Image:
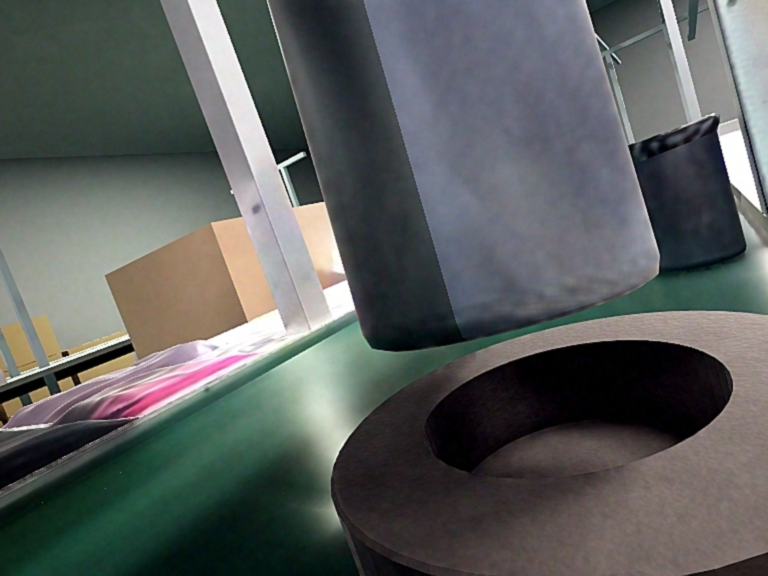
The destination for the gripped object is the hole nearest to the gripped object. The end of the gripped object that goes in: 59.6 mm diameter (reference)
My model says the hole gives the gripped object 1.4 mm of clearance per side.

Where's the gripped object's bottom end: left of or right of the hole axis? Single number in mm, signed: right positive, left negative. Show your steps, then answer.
Lower end at (505, 313), hole at (559, 394)
Gap along the axis ≈ 21.6 mm
Pushed straight in, it lands at (535, 408)
Its miss has a component of 27.3 px left
Scale that way ≈ 4.79 px/mm
Offset = 27.3 / 4.79 = 5.7 mm
Answer: -5.7

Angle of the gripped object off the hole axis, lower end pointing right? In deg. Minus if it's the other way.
-1

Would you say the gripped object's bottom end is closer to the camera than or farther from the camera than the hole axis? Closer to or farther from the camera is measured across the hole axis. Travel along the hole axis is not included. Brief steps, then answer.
Lower end at (505, 313), hole at (559, 394)
Gap along the axis ≈ 21.6 mm
Pushed straight in, it lands at (535, 408)
Its miss has a component of 7.9 px closer to the camera
Scale that way ≈ 1.95 px/mm
Offset = 7.9 / 1.95 = 4.1 mm
Answer: Closer

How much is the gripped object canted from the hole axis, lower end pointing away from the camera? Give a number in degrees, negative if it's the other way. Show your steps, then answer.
Lower end at (505, 313)
50 mm back along its center line: (439, 84)
If it were straight, that would be at (430, 77)
The difference has a component of 7.7 px farther from the camera
At about 1.31 px/mm, that's 7.7 / 1.31 = 5.9 mm
Its tail end leans asin(5.9 / 50) = 7° that way, so its lower end points closer to the camera
Answer: -7

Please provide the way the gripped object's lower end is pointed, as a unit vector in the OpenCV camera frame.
[0.28, 0.96, -0.01]

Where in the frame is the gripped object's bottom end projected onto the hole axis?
(530, 301)
